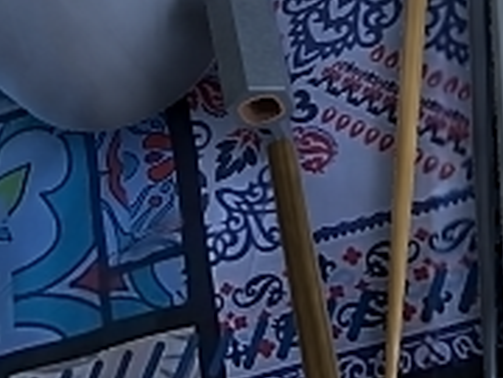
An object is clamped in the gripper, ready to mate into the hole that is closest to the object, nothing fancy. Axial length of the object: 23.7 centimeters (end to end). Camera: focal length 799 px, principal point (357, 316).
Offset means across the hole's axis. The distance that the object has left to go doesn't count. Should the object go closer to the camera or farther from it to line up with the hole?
Farther
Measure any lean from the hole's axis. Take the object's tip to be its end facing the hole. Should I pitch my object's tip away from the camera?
No.
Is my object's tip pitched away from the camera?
Yes.
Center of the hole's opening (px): (261, 110)
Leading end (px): (280, 147)
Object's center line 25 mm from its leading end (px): (294, 225)
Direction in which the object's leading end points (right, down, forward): [-0.18, -0.84, 0.52]
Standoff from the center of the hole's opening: 14.3 mm
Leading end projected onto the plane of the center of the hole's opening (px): (270, 100)
